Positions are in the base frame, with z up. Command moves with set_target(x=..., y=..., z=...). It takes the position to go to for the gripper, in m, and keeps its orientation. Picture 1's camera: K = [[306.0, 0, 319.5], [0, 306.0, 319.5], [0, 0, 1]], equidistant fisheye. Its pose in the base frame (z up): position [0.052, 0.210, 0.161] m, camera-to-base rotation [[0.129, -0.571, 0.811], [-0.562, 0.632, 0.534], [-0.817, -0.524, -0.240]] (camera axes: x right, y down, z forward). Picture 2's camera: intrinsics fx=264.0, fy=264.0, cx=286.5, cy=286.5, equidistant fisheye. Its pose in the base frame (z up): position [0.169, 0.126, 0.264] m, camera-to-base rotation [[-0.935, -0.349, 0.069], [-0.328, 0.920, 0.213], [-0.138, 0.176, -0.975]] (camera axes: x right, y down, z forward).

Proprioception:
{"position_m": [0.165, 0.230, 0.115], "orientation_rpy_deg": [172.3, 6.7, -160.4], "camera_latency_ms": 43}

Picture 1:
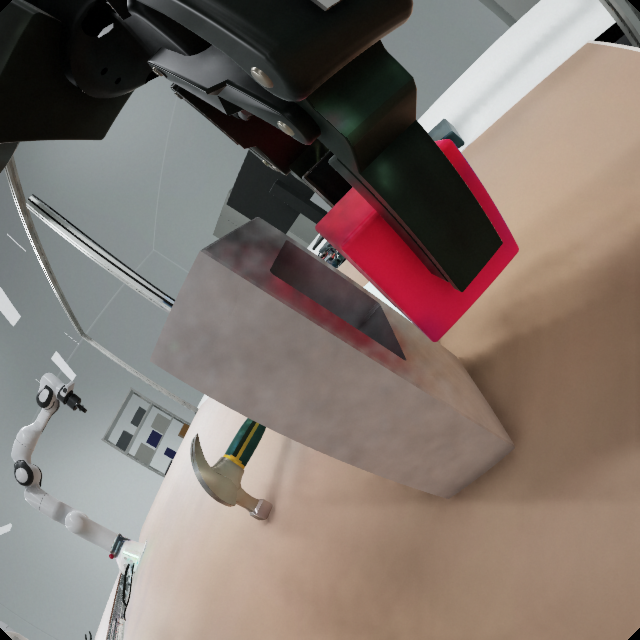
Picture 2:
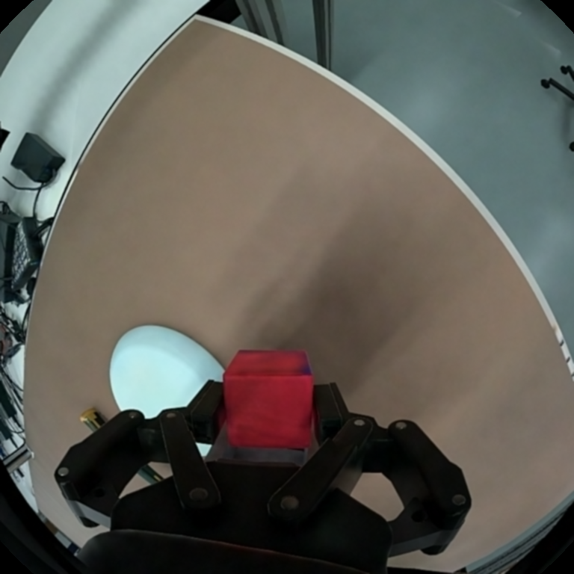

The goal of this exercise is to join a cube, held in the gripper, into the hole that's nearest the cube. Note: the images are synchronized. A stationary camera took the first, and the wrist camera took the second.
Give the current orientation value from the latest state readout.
[172.3, 6.7, -160.4]
